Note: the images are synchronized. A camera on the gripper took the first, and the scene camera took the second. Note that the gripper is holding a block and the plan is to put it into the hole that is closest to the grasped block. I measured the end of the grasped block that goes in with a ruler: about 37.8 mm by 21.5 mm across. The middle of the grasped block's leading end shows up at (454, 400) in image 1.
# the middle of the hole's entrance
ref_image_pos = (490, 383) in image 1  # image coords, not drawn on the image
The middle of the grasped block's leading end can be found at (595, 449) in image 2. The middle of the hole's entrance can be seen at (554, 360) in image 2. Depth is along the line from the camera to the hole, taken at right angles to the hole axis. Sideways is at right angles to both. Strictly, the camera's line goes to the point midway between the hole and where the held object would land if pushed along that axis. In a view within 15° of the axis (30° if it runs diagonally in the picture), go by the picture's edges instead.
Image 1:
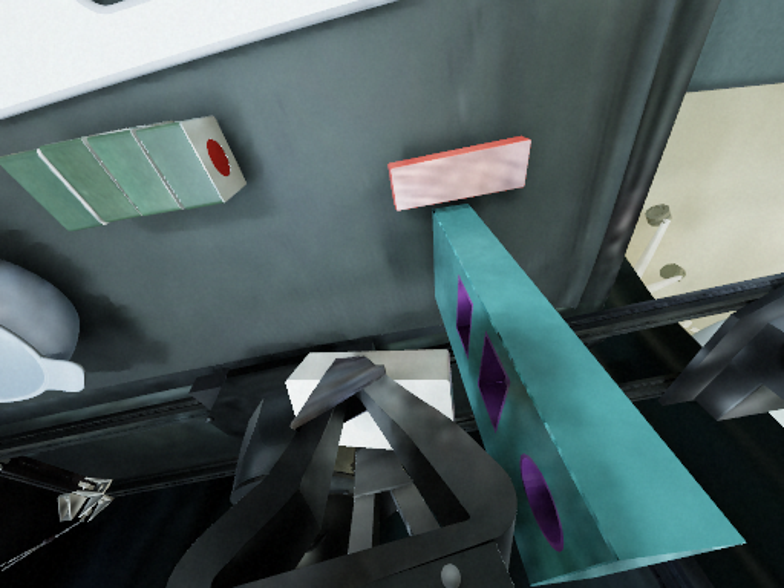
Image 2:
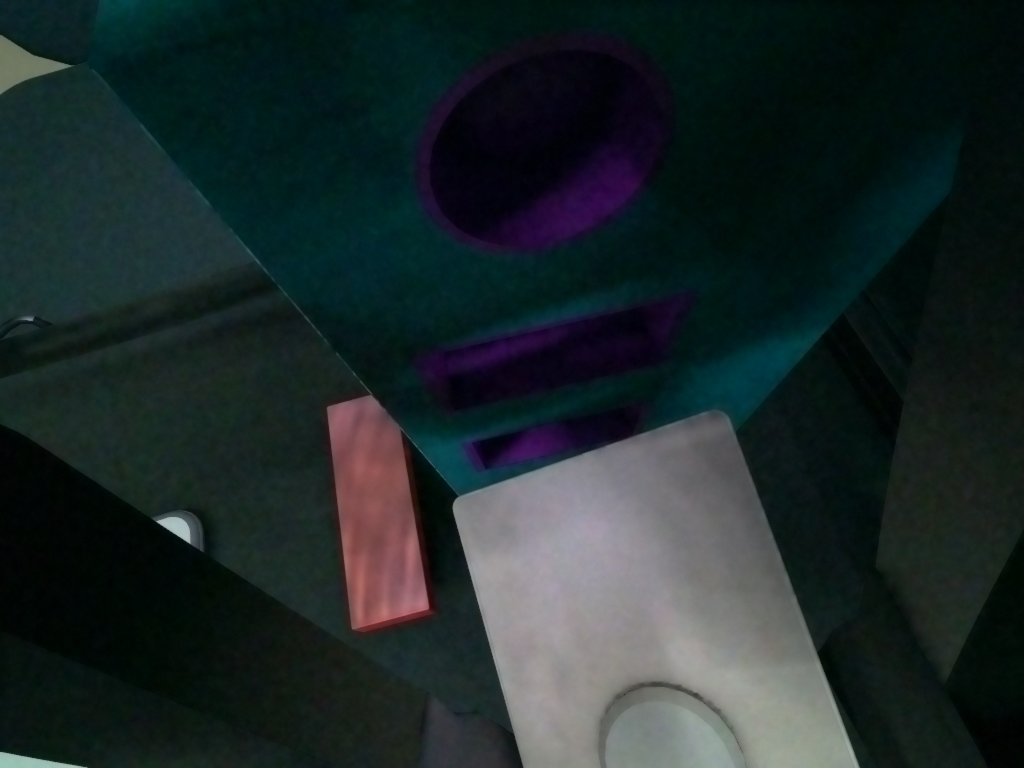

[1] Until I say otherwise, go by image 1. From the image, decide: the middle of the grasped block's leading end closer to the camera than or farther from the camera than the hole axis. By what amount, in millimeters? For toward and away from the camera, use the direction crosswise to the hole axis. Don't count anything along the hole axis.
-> 0 mm
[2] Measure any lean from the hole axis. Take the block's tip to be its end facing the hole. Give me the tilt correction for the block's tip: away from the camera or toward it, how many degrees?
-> Away from the camera, 9°
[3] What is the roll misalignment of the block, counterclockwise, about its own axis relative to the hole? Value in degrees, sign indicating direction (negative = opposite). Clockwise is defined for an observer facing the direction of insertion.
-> 21
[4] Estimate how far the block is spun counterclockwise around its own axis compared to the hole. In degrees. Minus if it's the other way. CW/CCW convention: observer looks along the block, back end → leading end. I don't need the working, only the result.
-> 21
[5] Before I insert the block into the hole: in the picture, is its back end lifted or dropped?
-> Lifted
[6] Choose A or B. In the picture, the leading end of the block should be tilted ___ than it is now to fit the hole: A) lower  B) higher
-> B
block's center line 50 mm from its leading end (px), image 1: (345, 396)
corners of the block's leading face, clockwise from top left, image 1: (451, 350), (454, 415), (456, 454), (452, 381)
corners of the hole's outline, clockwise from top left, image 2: (425, 356), (681, 297), (657, 364), (454, 411)
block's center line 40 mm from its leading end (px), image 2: (688, 747)
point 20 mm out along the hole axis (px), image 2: (586, 476)
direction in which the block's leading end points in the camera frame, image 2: [-0.27, -0.94, 0.21]
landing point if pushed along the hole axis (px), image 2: (565, 346)
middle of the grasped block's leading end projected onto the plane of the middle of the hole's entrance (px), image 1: (494, 394)
